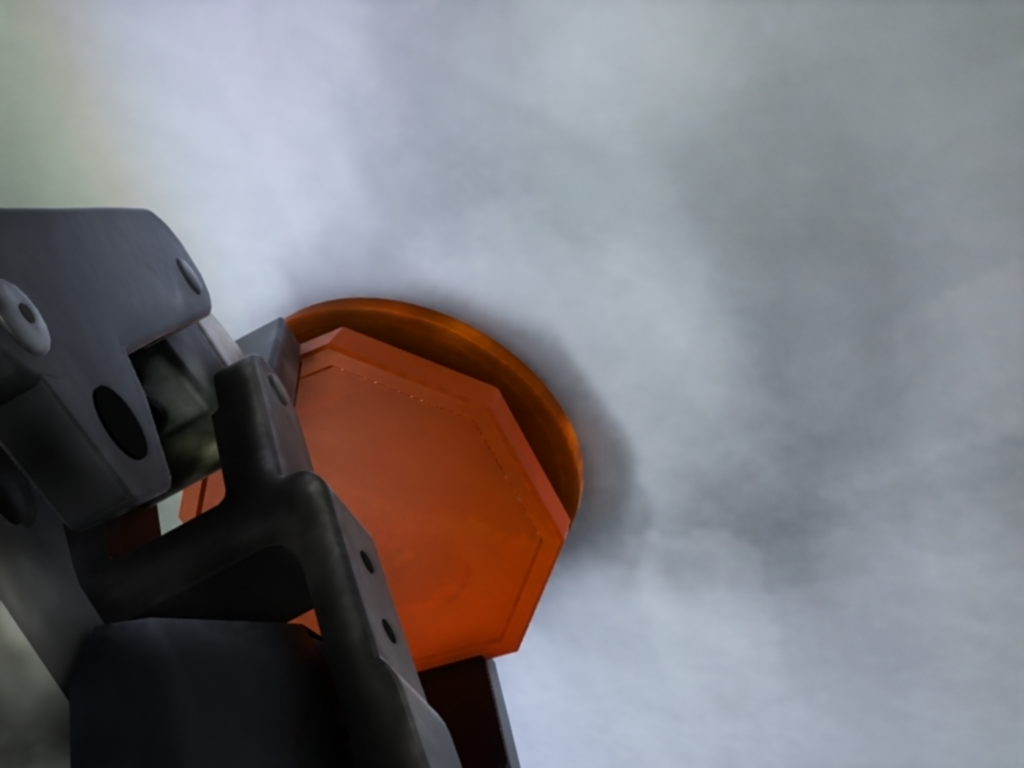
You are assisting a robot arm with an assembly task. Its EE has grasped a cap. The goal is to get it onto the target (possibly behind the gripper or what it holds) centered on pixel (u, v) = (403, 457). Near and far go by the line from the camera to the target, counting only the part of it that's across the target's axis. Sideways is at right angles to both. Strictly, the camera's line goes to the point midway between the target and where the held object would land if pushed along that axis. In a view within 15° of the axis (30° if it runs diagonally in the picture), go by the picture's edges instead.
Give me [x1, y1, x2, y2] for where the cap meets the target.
[130, 100, 740, 710]
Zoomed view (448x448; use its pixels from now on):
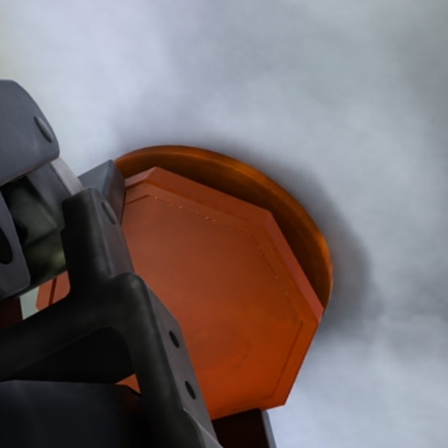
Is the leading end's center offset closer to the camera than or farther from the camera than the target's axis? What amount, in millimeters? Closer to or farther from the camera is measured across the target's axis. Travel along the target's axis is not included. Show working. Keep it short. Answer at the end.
Leading end at (180, 298), target at (201, 262)
Gap along the axis ≈ 13.3 mm
Pushed straight on, it lands at (201, 261)
Its miss has a component of 0.8 px closer to the camera
Scale that way ≈ 2.62 px/mm
Offset = 0.8 / 2.62 = 0.3 mm
=> Closer, 0.3 mm
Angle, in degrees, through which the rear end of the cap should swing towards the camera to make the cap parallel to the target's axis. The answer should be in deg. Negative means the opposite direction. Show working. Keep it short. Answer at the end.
If it were straight, the cap would be seen about 52° from end-on
It's seen about 39° from end-on
Its rear end leans 52 - 39 = 13° closer to the camera, so its leading end points farther from the camera
=> -13
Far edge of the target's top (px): (163, 330)
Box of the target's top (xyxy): [80, 152, 330, 352]
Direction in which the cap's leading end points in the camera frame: [0.20, -0.45, 0.87]
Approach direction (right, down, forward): [0.29, -0.62, 0.73]
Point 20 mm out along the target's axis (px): (169, 319)
